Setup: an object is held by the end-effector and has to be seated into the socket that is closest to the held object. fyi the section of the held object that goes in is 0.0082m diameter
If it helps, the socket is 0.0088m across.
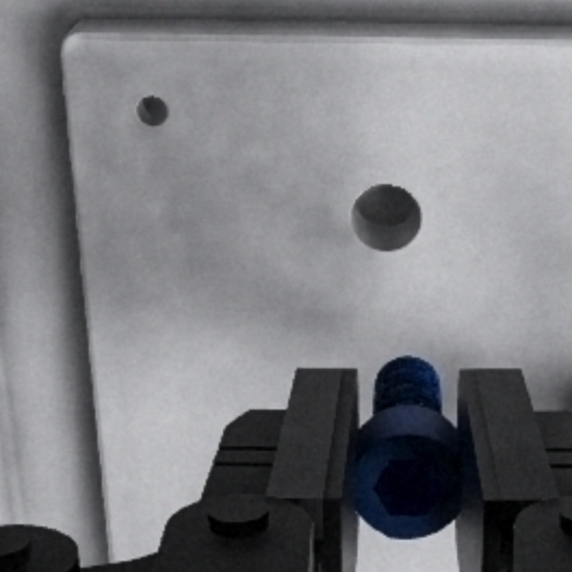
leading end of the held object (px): [407, 385]
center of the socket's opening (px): [385, 218]
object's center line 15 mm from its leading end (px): [407, 436]
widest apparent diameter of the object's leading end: 67 px
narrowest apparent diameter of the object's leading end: 61 px
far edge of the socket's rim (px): [385, 251]
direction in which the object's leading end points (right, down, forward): [0.01, -0.40, 0.92]
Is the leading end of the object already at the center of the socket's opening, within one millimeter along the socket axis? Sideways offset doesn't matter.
no
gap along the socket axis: 14.2 mm
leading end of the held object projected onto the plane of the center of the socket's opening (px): [406, 337]
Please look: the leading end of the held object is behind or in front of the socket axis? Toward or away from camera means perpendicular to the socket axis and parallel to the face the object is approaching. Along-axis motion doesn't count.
behind
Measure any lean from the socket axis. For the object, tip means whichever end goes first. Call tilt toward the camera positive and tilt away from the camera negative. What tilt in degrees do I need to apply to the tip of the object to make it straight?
+5°
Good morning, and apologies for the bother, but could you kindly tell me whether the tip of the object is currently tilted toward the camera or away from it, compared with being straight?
Away
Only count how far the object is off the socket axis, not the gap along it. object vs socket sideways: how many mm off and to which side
2.8 mm, right
